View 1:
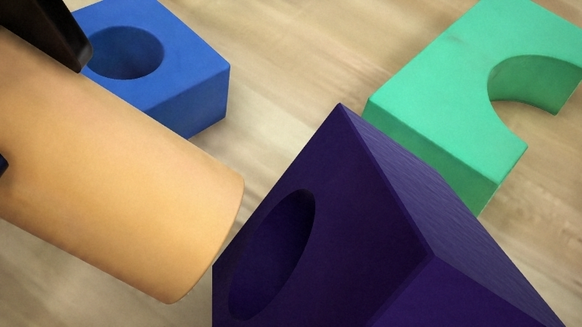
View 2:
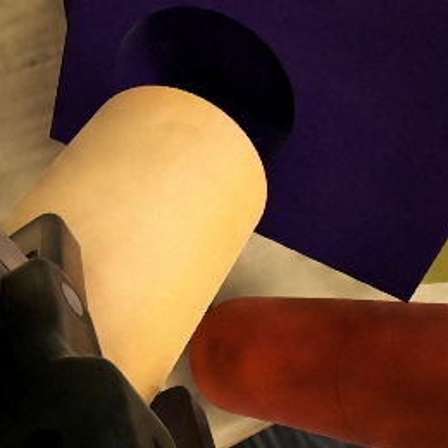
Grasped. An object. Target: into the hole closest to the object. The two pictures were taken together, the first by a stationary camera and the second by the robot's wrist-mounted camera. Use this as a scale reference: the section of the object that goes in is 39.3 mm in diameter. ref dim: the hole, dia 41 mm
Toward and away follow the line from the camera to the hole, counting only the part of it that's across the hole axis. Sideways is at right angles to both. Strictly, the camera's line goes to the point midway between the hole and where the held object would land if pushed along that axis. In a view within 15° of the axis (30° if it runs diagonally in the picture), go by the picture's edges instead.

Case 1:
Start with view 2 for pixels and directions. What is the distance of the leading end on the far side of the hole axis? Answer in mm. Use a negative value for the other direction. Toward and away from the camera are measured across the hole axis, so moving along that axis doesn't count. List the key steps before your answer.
View 2: leading end at (175, 169), hole at (200, 97)
View 1: leading end at (204, 238), hole at (269, 252)
Let g be the gap along the axis, d the offset away from view 2's camera, and s the offset to the right in view 2
s ≈ 4.3 mm
In view 2 it looks 14.3 mm out along the axis: 0.63 g + 0.78 d - 0.01 s = 14.3
In view 1 it looks 17.0 mm out along the axis: 0.93 g + 0.22 d - 0.28 s = 17.0
Solving: g = 18.8 mm, d = 3.2 mm
Final answer: 3.2
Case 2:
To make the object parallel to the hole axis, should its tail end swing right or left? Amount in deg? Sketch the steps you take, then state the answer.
Leading end at (175, 169)
30 mm back along its center line: (108, 263)
If it were straight, that would be at (110, 264)
The difference has a component of 2.2 px left
At about 5.58 px/mm, that's 2.2 / 5.58 = 0.4 mm
Its tail end leans asin(0.4 / 30) = 1° that way, so its leading end points right
Final answer: Right, 1 degree
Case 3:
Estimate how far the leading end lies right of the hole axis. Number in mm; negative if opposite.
4.3
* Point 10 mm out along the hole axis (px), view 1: (240, 235)
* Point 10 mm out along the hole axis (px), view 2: (182, 122)
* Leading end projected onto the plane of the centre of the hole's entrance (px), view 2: (210, 119)
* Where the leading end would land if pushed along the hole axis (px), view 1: (261, 270)
